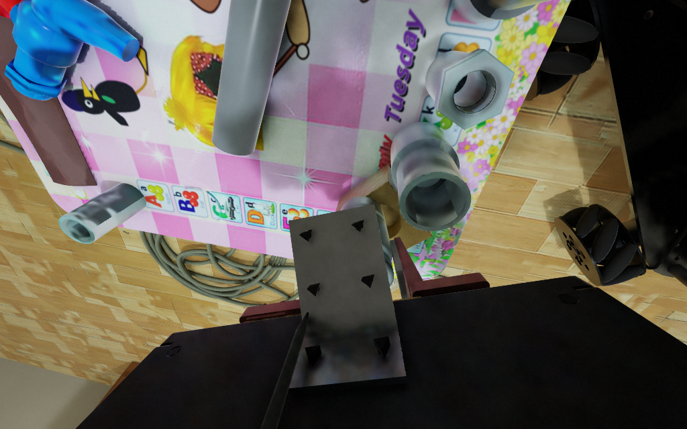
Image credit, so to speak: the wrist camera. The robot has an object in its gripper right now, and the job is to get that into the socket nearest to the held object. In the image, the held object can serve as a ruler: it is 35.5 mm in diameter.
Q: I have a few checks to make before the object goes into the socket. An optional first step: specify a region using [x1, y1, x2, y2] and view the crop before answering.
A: [300, 140, 430, 270]
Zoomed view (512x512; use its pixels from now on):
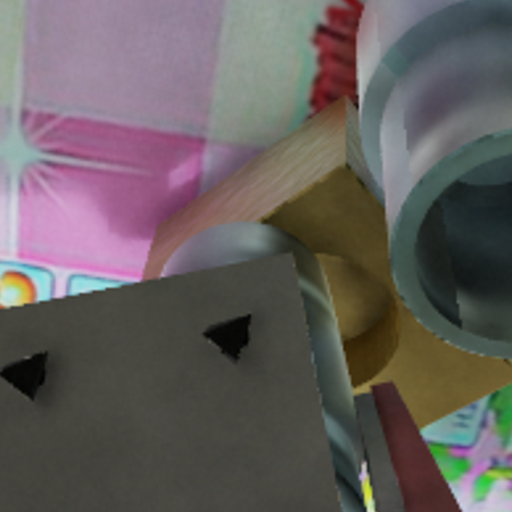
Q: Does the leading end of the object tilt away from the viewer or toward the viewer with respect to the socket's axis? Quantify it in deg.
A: away, 6 degrees
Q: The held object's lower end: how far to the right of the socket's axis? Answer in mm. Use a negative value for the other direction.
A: -14.9
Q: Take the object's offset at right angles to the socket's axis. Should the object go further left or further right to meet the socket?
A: right
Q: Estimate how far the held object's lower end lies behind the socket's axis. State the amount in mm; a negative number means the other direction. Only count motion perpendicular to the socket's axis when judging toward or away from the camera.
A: -7.3
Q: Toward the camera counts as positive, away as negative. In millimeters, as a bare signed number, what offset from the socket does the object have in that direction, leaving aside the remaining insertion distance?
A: 7.3
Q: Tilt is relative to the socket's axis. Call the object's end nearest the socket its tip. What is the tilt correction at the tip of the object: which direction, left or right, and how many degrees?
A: Right, 6°
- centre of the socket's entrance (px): (312, 328)
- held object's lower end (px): (242, 301)
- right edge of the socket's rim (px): (400, 336)
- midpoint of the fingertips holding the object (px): (256, 461)
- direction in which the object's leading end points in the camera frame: [0.03, -0.46, 0.89]
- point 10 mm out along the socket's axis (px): (311, 356)
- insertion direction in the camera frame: [0.13, -0.54, 0.83]
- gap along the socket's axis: 3.1 mm
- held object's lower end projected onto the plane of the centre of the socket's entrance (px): (243, 292)
